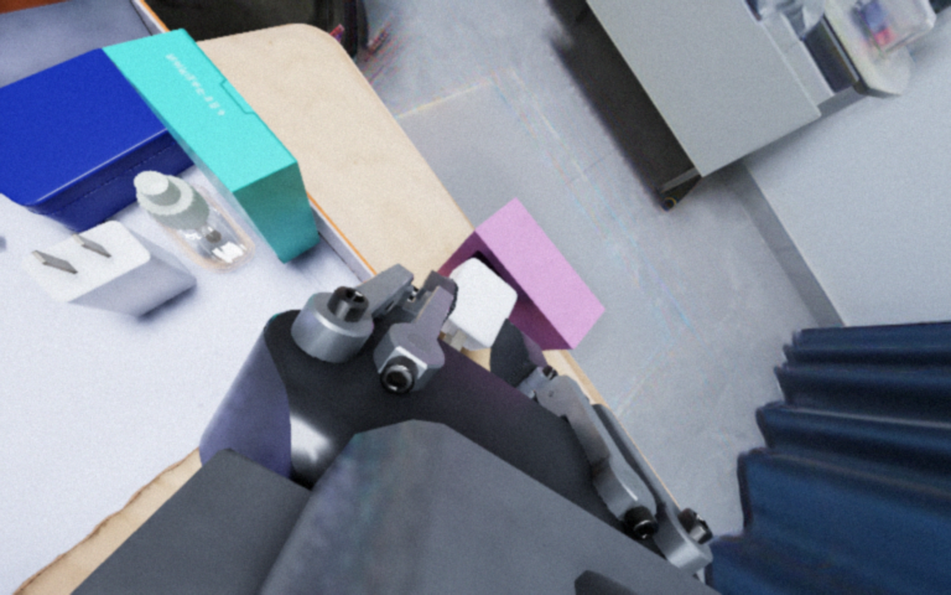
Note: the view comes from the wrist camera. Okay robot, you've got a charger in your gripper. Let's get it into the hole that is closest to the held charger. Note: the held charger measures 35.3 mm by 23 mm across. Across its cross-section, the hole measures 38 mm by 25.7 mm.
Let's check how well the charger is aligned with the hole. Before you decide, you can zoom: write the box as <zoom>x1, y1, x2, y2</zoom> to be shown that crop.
<zoom>380, 230, 560, 410</zoom>
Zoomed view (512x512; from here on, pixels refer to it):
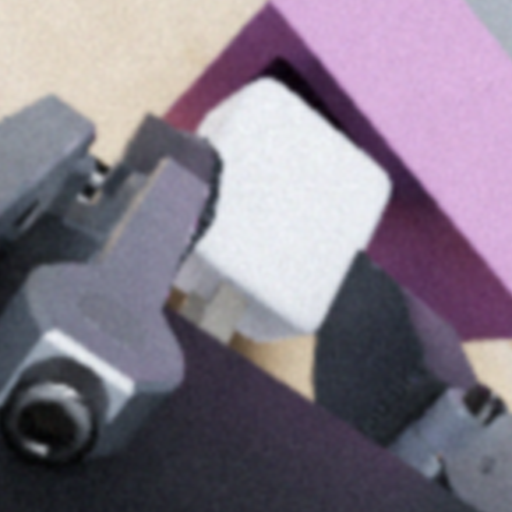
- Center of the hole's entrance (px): (315, 140)
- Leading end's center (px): (305, 138)
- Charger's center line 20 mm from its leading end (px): (262, 217)
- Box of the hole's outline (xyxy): [238, 51, 401, 217]
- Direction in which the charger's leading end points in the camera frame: [0.43, -0.77, 0.47]
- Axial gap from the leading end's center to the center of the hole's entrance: 7.0 mm
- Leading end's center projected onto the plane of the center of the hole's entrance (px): (328, 117)
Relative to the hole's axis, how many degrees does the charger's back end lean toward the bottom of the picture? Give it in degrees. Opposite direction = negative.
+16
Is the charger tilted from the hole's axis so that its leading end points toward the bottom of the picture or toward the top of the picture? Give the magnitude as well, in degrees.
Up, 16°
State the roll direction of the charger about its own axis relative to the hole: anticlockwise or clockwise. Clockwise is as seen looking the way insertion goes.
Clockwise
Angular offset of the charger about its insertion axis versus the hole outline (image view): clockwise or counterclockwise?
clockwise
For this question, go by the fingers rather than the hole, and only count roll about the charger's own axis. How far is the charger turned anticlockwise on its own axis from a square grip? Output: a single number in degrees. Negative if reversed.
-7
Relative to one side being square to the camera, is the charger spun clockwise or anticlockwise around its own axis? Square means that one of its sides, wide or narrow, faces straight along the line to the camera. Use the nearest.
Clockwise
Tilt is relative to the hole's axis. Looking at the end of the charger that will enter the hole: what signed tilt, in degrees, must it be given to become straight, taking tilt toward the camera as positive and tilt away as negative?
6°
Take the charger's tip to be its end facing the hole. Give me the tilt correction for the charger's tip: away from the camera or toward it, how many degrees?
Toward the camera, 6°
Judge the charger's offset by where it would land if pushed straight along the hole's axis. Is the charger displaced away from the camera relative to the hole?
No
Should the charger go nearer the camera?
No
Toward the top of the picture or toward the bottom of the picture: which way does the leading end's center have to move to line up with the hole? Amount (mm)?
Down, 1.7 mm
